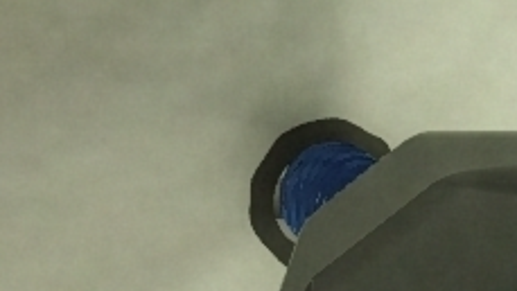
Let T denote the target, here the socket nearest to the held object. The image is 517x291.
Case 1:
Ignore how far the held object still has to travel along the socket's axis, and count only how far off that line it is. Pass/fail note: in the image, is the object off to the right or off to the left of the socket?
Off to the left
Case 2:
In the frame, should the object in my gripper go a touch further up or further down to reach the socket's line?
down
